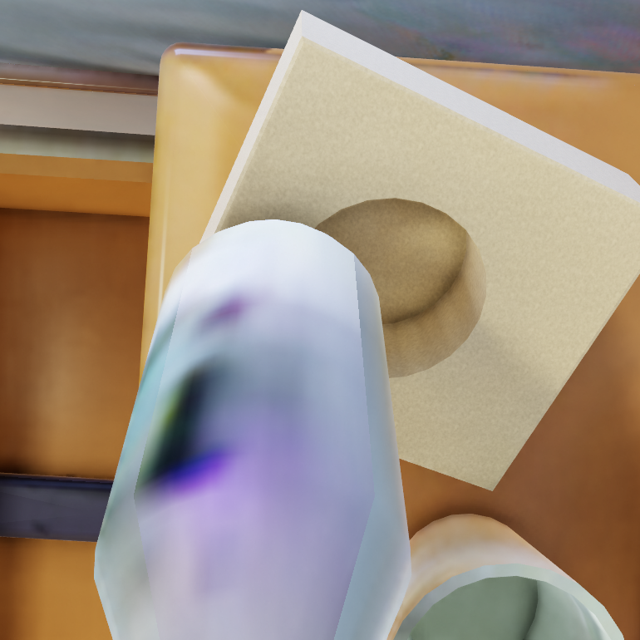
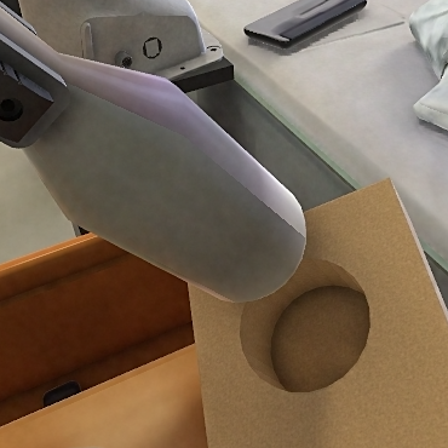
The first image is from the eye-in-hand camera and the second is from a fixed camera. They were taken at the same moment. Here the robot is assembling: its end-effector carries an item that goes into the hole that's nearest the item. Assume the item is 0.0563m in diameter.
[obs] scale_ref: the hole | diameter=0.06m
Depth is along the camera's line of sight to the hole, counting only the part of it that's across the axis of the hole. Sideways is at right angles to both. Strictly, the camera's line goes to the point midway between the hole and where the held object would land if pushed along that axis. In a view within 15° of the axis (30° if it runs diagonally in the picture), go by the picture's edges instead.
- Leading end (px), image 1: (274, 302)
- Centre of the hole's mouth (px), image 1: (387, 293)
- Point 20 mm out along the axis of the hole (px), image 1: (393, 325)
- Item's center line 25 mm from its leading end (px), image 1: (270, 357)
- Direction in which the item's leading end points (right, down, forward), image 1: [-0.09, -0.54, 0.84]
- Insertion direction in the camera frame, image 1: [-0.10, -0.46, 0.88]
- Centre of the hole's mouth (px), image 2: (301, 322)
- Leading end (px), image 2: (254, 245)
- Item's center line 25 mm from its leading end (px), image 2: (225, 225)
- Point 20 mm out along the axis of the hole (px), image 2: (283, 307)
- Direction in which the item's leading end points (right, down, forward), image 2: [0.55, 0.39, 0.74]
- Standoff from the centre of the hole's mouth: 20.0 mm
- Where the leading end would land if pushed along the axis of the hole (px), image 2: (272, 262)
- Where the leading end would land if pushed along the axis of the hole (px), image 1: (276, 271)

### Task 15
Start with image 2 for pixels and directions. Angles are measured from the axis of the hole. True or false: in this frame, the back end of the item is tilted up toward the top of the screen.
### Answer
False

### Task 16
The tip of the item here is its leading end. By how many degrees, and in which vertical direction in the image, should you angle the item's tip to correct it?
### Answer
5° down

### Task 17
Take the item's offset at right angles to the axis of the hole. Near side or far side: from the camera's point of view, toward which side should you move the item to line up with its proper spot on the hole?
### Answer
Near side

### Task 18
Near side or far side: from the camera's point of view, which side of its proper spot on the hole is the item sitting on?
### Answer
Far side

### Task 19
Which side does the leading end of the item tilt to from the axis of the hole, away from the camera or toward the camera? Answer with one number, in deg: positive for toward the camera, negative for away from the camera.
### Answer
1

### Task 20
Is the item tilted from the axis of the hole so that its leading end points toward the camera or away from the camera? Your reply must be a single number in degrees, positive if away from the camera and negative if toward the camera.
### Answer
-1

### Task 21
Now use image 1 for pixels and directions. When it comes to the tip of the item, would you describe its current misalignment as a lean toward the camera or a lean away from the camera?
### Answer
Toward

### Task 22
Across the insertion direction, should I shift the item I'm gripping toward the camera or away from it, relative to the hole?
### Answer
I should shift it away from the camera.

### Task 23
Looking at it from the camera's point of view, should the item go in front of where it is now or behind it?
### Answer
behind
